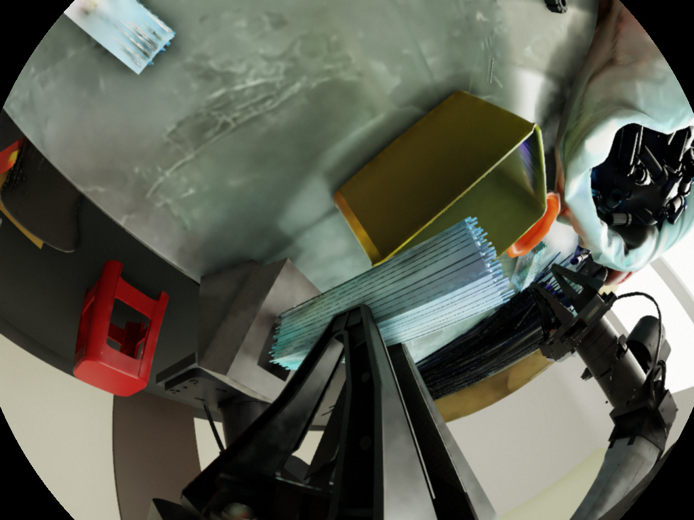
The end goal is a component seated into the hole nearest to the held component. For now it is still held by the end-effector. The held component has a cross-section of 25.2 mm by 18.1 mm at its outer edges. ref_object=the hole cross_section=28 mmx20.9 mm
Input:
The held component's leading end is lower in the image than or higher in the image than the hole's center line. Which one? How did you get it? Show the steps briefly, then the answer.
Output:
Leading end at (285, 344), hole at (281, 348)
Gap along the axis ≈ 4.1 mm
Pushed straight in, it lands at (280, 344)
Its miss has a component of 3.9 px toward the top of the picture
Scale that way ≈ 1.99 px/mm
Offset = 3.9 / 1.99 = 2.0 mm
=> higher
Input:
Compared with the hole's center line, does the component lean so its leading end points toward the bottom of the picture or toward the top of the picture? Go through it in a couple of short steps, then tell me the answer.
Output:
Leading end at (285, 344)
50 mm back along its center line: (369, 311)
If it were straight, that would be at (374, 344)
The difference has a component of 33.1 px toward the top of the picture
At about 2.73 px/mm, that's 33.1 / 2.73 = 12.1 mm
Its rear end leans asin(12.1 / 50) = 14° that way, so its leading end points toward the bottom of the picture
=> down
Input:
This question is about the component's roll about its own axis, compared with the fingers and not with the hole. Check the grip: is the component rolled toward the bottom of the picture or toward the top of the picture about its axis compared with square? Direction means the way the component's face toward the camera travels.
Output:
down
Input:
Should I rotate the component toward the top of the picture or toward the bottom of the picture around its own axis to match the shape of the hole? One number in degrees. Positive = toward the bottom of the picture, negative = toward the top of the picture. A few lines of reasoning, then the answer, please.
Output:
Across its leading end, its midline runs from (280, 368) to (290, 322)
Matched to the hole, that would run from (278, 367) to (291, 323)
So it's rolled about 5° toward the bottom of the picture
=> -5
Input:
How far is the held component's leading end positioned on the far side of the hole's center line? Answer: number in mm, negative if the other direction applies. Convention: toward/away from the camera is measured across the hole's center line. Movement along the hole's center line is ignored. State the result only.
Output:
-0.8
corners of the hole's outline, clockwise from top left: (278, 313), (304, 335), (285, 382), (254, 363)
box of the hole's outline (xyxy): [254, 313, 304, 382]
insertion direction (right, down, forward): [-0.79, 0.21, 0.58]
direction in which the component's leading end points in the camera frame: [-0.75, 0.44, 0.49]
